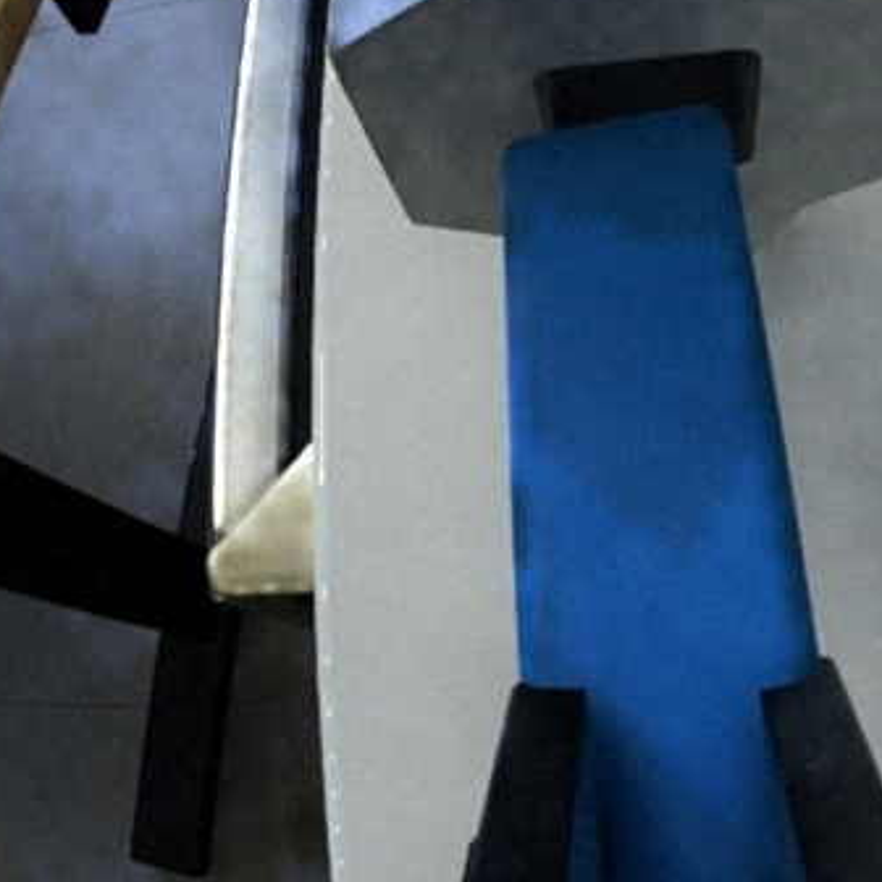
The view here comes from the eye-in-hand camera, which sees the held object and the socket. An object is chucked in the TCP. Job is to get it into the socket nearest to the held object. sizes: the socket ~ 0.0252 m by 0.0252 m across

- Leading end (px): [626, 182]
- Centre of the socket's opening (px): [651, 121]
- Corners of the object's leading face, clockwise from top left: [498, 132], [720, 93], [738, 226], [548, 257]
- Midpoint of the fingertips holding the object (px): [679, 770]
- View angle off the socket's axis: 57°
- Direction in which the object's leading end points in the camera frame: [-0.09, -0.82, 0.56]
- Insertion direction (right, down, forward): [-0.10, -0.90, 0.42]
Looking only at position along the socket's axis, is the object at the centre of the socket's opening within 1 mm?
No
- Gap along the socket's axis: 8.1 mm
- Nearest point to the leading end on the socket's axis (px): [658, 180]
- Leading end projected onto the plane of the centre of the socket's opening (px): [620, 122]
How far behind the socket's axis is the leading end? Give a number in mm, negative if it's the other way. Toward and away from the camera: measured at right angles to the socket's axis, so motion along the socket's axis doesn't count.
-0.5
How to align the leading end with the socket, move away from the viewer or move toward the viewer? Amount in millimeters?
Away, 0.5 mm
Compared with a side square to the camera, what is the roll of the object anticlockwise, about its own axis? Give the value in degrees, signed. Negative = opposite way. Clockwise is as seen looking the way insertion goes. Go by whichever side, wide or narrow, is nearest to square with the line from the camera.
5
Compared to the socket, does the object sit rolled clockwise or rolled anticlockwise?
Anticlockwise
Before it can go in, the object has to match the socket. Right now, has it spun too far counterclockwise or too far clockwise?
counterclockwise
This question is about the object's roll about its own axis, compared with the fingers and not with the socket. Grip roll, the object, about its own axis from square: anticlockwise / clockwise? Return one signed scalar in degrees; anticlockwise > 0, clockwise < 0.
5
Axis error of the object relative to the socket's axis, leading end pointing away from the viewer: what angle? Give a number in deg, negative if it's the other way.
10
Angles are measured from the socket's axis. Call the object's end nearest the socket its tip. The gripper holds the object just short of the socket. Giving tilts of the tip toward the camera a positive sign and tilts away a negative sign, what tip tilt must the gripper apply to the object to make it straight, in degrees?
+10°
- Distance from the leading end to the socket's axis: 3.6 mm
